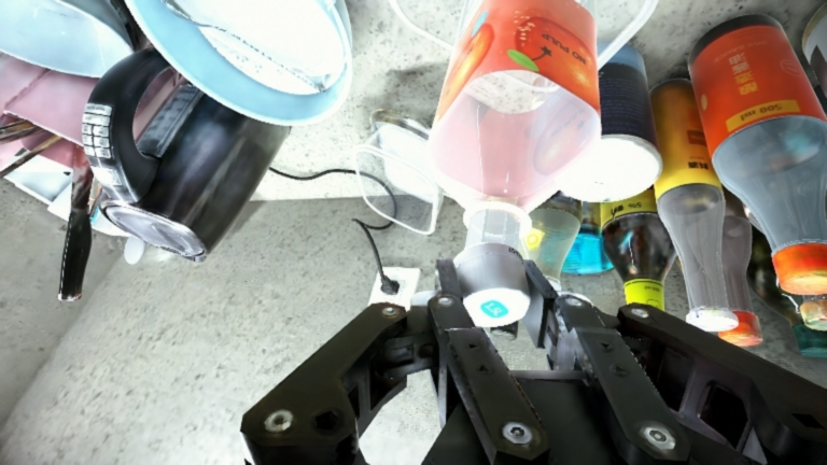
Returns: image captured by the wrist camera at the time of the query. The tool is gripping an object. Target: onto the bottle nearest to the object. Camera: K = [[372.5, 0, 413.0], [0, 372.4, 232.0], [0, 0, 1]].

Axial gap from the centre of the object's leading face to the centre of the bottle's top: 9.2 mm
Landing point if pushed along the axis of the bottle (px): (489, 248)
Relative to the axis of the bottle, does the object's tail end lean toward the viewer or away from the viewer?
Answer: Toward
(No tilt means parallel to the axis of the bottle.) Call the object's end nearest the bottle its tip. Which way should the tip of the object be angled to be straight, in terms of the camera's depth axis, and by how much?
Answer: Toward the camera, 12°
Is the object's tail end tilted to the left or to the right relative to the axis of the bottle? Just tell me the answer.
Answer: Right
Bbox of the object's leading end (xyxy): [451, 242, 523, 286]
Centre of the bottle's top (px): (489, 256)
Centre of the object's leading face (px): (486, 266)
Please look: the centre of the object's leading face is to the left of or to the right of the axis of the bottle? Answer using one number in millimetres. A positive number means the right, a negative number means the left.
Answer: -0.7
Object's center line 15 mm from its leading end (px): (491, 294)
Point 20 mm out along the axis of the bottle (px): (484, 295)
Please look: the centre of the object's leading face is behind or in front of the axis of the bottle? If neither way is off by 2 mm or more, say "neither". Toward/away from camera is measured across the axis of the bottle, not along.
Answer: In front
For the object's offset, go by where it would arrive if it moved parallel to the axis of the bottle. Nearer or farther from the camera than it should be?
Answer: nearer
